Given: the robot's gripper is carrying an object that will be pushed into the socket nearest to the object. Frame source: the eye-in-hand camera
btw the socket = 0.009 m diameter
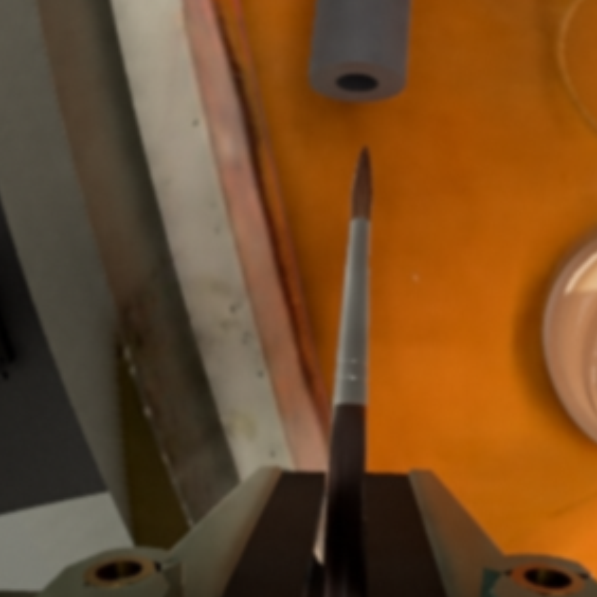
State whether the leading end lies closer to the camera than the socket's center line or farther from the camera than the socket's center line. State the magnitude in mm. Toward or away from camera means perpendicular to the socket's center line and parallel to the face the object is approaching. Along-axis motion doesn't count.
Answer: 4 mm closer
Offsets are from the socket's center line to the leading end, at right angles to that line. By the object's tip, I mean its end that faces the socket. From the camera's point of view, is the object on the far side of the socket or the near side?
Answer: The near side
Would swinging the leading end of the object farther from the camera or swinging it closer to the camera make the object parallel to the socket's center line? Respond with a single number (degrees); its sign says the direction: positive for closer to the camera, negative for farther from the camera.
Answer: 13
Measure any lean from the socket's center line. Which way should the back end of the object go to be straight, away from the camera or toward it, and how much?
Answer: Away from the camera, 13 degrees.
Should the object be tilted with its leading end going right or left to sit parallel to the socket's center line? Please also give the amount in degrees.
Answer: 0°
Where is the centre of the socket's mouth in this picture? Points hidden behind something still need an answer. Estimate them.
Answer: [356, 82]
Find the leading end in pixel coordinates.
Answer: [365, 146]
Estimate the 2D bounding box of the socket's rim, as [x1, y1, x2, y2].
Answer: [335, 73, 378, 91]
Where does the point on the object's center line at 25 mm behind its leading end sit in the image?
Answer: [358, 252]
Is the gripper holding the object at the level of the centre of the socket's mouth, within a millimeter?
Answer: No
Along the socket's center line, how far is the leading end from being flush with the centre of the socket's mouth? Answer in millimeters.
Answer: 17 mm
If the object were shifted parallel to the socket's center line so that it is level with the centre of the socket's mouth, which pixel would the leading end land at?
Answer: [370, 76]
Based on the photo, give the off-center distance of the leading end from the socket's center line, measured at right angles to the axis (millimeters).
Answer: 4
